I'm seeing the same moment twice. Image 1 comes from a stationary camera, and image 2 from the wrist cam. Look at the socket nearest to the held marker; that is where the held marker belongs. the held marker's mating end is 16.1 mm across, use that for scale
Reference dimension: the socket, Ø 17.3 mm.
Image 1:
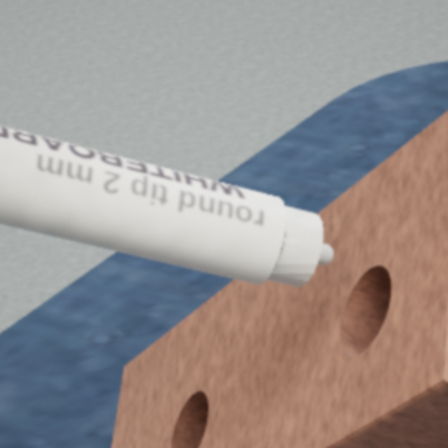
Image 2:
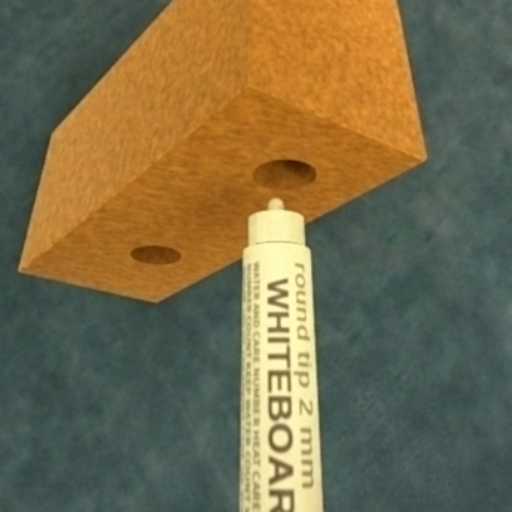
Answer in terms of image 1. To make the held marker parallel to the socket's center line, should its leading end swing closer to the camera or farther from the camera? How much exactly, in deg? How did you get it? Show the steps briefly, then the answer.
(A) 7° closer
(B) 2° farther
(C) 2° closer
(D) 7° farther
Leading end at (332, 256)
50 mm back along its center line: (70, 192)
If it were straight, that would be at (82, 163)
The difference has a component of 3.1 px farther from the camera
At about 1.62 px/mm, that's 3.1 / 1.62 = 1.9 mm
Its back end leans asin(1.9 / 50) = 2° that way, so its leading end points closer to the camera
So: B
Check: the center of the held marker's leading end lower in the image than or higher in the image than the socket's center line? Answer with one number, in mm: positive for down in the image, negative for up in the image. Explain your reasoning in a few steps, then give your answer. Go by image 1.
Leading end at (332, 256), socket at (365, 310)
Gap along the axis ≈ 9.9 mm
Pushed straight in, it lands at (378, 274)
Its miss has a component of 38.6 px up in the image
Scale that way ≈ 5.48 px/mm
Offset = 38.6 / 5.48 = 7.0 mm
So: -7.0
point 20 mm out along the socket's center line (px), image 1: (270, 275)
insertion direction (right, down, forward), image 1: [0.88, 0.31, 0.37]
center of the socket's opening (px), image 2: (284, 175)
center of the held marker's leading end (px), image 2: (275, 198)
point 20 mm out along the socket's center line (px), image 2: (286, 248)
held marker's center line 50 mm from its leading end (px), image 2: (279, 436)
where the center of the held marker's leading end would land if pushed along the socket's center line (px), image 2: (275, 163)
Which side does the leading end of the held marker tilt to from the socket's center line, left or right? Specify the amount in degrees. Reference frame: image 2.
0°
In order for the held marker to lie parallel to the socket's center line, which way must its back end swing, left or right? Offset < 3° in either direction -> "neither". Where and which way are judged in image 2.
neither
